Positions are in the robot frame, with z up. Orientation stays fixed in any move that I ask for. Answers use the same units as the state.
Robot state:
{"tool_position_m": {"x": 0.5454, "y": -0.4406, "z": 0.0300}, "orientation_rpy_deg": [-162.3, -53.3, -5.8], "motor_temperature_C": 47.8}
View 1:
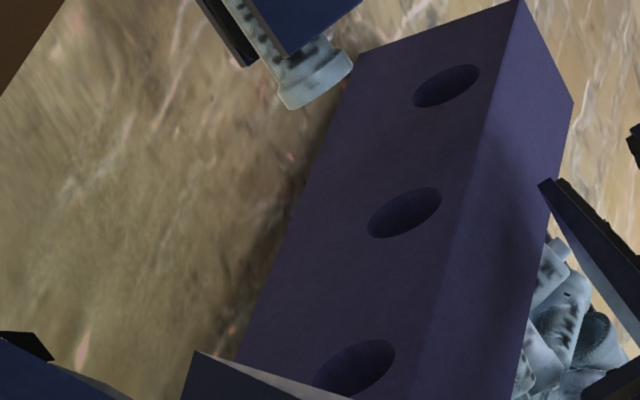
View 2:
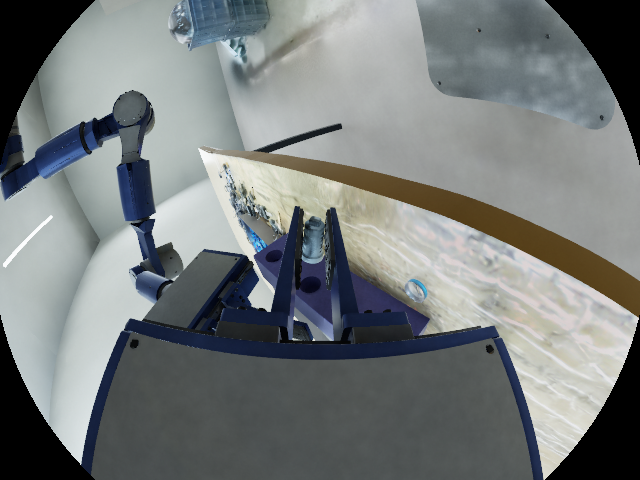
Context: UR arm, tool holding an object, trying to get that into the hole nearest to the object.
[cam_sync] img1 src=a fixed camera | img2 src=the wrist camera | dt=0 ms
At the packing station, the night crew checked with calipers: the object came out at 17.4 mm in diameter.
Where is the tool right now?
{"x": 0.5454, "y": -0.4406, "z": 0.0300}
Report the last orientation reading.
[-162.3, -53.3, -5.8]
